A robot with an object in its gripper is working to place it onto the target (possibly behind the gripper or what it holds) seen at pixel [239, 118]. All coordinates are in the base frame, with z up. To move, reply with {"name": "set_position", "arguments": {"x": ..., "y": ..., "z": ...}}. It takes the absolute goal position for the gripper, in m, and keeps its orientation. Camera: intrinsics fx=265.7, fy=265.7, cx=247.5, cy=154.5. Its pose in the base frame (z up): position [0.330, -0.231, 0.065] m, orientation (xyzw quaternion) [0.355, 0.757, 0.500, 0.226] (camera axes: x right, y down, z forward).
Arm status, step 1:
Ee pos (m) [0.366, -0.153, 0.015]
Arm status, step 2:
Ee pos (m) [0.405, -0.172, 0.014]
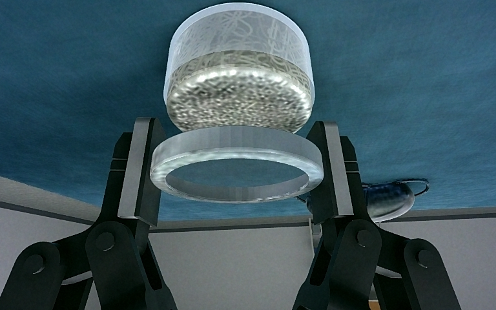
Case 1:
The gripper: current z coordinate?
0.014
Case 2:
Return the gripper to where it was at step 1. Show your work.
Now at [0.405, -0.172, 0.014]
Move by [-0.039, 0.019, 0.001]
x: 0.405 - 0.039 = 0.366
y: -0.172 + 0.019 = -0.153
z: 0.014 + 0.001 = 0.015
Answer: {"name": "set_position", "arguments": {"x": 0.366, "y": -0.153, "z": 0.015}}
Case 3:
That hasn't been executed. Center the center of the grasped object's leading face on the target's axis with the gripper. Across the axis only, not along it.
{"name": "set_position", "arguments": {"x": 0.401, "y": -0.175, "z": 0.014}}
